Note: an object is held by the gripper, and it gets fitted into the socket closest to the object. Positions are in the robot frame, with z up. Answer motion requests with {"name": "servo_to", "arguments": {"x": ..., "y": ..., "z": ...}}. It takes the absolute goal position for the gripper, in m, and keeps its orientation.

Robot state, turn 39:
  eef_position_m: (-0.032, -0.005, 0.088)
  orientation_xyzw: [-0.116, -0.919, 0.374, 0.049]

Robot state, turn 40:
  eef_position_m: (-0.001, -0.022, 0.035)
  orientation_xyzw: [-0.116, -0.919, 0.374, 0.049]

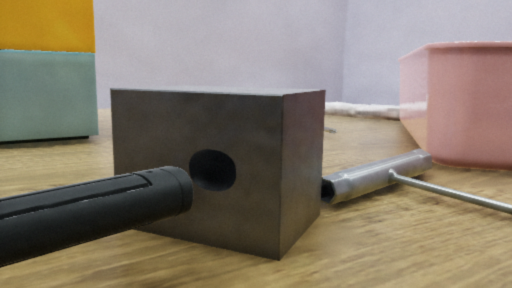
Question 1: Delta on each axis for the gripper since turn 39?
(0.031, -0.017, -0.053)
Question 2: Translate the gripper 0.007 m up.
{"name": "servo_to", "arguments": {"x": -0.001, "y": -0.022, "z": 0.042}}
